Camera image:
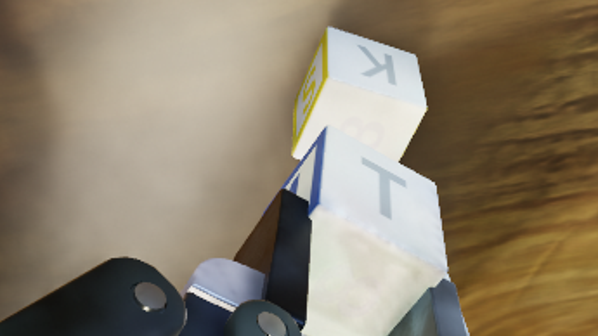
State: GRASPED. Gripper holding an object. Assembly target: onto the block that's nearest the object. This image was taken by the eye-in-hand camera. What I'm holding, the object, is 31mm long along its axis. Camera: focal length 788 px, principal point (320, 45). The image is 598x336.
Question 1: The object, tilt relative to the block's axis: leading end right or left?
Right

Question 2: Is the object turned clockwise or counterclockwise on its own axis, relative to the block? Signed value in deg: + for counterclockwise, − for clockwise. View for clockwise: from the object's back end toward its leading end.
-10

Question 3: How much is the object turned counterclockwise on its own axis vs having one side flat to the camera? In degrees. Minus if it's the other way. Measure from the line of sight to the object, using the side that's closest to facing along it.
-31

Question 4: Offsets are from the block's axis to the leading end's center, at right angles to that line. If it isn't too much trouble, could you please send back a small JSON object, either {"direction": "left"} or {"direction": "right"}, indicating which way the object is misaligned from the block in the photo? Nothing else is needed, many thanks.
{"direction": "left"}

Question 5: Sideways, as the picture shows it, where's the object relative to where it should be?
Too far left

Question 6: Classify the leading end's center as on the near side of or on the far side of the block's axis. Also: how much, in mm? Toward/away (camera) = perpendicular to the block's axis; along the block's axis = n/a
Near side, 7 mm

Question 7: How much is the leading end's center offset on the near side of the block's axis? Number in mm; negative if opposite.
7

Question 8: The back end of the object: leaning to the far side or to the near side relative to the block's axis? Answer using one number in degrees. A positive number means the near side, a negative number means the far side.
7
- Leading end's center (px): (348, 198)
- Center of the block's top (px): (358, 133)
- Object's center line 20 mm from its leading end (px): (346, 252)
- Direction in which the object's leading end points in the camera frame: [0.05, -0.40, 0.92]
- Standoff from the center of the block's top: 35 mm
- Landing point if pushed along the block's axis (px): (343, 113)
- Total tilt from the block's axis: 7°
